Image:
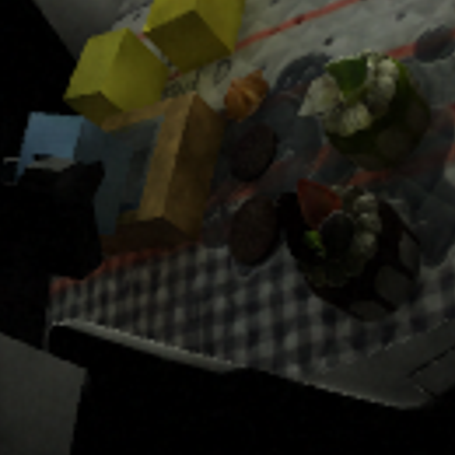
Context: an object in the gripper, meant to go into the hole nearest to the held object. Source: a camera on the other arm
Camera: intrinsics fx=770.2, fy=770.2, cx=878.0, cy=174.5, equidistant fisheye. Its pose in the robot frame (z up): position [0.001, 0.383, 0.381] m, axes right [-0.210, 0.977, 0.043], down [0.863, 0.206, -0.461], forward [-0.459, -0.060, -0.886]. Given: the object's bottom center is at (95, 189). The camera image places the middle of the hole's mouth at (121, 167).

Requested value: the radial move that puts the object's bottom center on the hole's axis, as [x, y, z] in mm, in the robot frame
[-24.4, -3.7, 0.0]
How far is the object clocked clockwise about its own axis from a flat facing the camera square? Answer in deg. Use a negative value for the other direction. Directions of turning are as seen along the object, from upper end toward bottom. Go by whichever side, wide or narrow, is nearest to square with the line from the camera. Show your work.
Across its bottom, its midline runs from (86, 232) to (105, 146)
Square to the camera, that would run from (80, 230) to (111, 148)
So it's rolled about 14° anticlockwise
So: -14
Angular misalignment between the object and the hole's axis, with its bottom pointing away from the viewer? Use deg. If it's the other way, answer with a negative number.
14
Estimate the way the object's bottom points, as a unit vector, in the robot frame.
[-0.10, -0.24, -0.97]
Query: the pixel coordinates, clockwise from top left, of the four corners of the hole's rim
(109, 136), (157, 122), (136, 201), (88, 212)
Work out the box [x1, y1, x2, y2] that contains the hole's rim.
[88, 122, 157, 212]
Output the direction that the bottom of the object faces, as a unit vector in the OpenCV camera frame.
[-0.25, 0.31, 0.92]
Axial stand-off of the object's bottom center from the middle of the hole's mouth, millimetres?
Unclear from this far: probably 0 to 26 mm. A closer look would help.
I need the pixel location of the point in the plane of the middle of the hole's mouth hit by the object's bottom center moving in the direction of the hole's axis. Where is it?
(109, 199)
